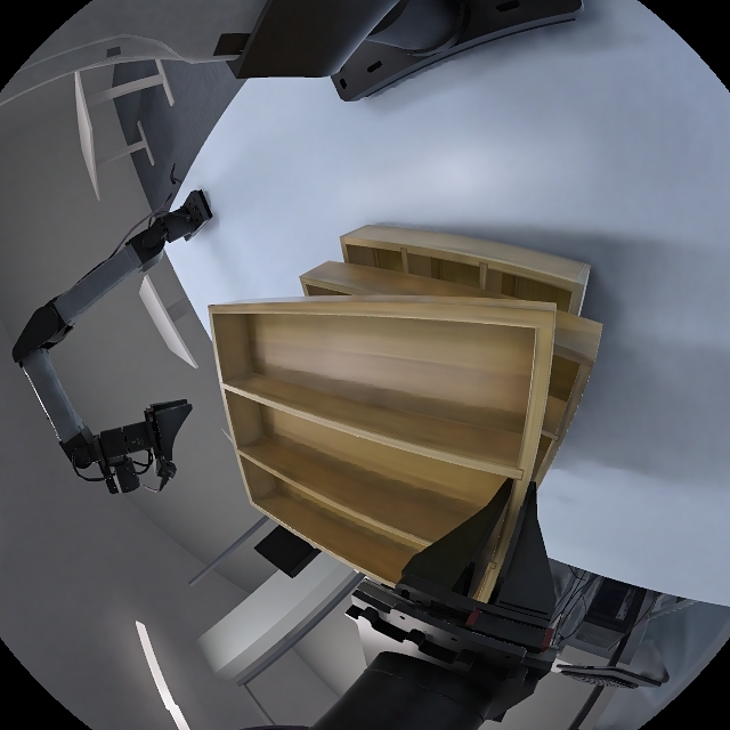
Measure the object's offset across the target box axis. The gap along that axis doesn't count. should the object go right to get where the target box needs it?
yes

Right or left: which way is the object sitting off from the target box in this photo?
left

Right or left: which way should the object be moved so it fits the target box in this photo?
right

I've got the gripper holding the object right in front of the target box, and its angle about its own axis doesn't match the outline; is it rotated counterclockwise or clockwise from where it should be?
It's rotated 9° counterclockwise from where it should be.

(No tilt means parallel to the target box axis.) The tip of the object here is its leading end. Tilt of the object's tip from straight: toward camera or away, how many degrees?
Away, 23°

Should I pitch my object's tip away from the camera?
No.

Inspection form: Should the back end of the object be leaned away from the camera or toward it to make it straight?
The back end should be leaned 23° away from the camera.

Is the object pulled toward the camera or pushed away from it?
pulled

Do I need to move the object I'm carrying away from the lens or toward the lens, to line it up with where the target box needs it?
I need to move it away from the lens.

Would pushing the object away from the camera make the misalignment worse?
No
